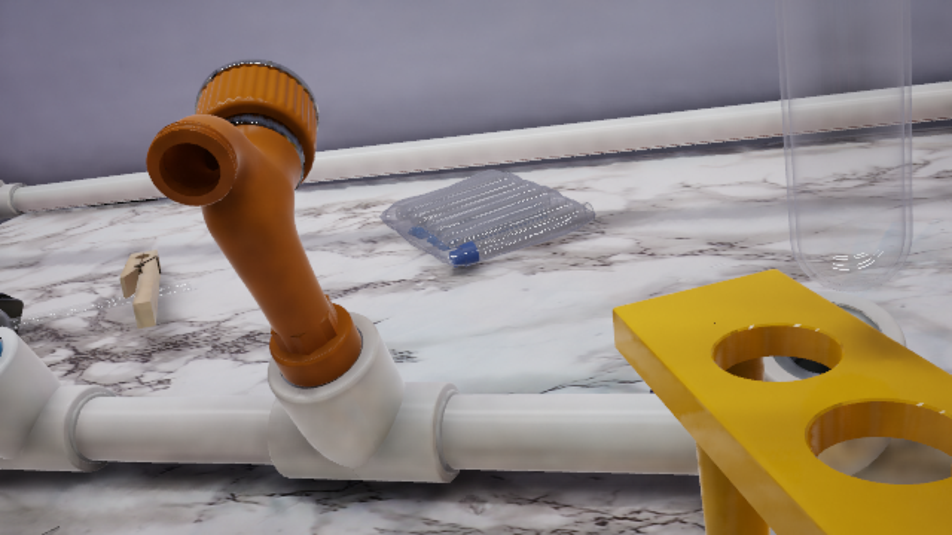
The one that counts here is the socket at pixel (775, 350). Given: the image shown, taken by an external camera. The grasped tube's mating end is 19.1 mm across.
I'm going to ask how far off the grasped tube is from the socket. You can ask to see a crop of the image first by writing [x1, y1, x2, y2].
[502, 70, 952, 520]
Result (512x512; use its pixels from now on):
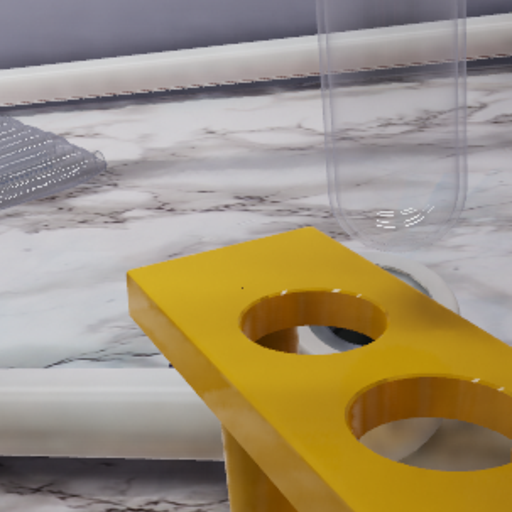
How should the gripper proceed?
Shift the grasped tube 13 mm left and 6 mm closer to the camera. Then slide it straight in.
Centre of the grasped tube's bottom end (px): (397, 246)
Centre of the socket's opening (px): (312, 319)
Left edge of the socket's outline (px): (240, 319)
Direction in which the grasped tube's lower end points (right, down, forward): [0.19, 0.92, 0.36]
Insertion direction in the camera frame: [0.17, 0.92, 0.34]
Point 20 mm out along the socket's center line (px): (305, 202)
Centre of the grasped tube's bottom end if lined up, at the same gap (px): (308, 264)
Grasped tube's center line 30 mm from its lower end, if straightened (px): (393, 57)
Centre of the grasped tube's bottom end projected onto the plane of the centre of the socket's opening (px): (399, 301)
